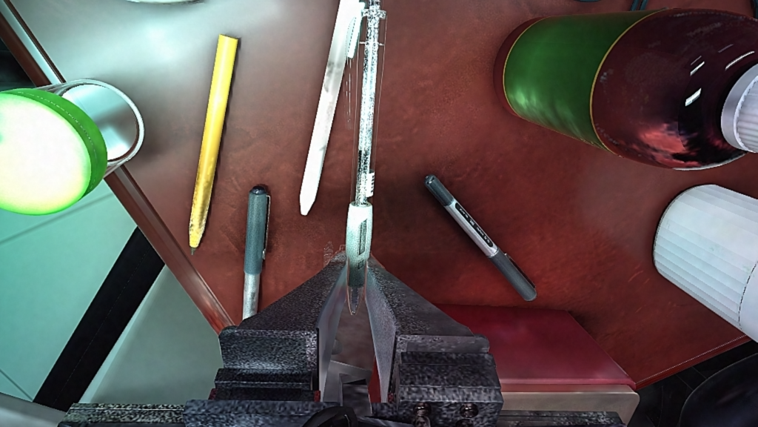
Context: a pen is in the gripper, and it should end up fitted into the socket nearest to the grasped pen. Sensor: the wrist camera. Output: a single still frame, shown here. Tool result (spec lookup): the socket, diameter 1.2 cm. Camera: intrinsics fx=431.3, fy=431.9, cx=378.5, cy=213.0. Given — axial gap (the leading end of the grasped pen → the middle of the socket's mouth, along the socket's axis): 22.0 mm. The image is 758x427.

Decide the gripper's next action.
Swing the pen's back end 9 degrees to the right, pivoting on its leading end. Shift the pen 6.7 mm to the left and 0.9 mm further from the camera. Then slide it straight in.
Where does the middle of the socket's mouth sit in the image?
(331, 346)
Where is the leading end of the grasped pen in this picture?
(353, 314)
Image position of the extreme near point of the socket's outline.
(329, 354)
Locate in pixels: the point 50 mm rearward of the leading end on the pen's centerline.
(360, 216)
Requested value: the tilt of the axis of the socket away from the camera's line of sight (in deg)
52 degrees
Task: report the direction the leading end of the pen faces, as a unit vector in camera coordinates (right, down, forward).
[-0.08, 0.94, 0.34]
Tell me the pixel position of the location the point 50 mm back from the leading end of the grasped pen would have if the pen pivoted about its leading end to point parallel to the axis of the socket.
(377, 219)
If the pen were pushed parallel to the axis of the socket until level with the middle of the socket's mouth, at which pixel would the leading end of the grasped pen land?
(344, 350)
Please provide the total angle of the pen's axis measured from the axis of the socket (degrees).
9 degrees
